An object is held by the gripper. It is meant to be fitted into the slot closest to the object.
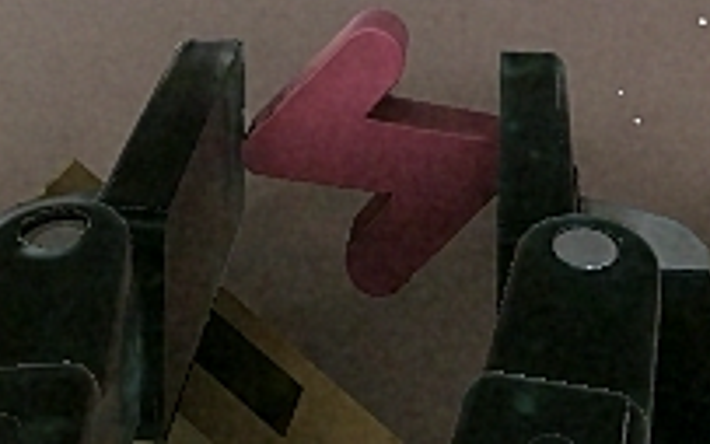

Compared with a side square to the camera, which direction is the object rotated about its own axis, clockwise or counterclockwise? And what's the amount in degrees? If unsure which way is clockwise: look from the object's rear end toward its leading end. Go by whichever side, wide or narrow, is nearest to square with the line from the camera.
12° counterclockwise

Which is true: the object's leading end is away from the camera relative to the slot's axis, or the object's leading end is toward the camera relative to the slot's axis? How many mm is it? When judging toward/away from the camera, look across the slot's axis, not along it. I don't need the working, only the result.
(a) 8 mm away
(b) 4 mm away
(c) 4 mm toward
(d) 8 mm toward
a

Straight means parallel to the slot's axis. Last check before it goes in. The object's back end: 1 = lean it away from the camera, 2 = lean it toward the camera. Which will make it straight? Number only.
2

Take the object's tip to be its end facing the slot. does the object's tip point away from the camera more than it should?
no

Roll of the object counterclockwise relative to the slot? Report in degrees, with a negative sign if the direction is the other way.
3

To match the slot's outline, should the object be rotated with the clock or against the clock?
with

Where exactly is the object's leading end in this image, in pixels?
[307, 218]

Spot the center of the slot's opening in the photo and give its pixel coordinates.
[206, 336]

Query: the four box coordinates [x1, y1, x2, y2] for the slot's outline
[104, 240, 303, 439]

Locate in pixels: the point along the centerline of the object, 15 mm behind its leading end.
[400, 124]

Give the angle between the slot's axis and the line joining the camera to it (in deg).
58

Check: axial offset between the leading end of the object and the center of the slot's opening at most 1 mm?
No

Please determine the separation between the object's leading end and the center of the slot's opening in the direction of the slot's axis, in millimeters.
14

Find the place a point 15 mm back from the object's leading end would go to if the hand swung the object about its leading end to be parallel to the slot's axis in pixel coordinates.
[390, 119]

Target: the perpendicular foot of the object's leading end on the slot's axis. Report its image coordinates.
[284, 242]

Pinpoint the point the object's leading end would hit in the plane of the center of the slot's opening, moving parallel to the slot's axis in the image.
[233, 307]
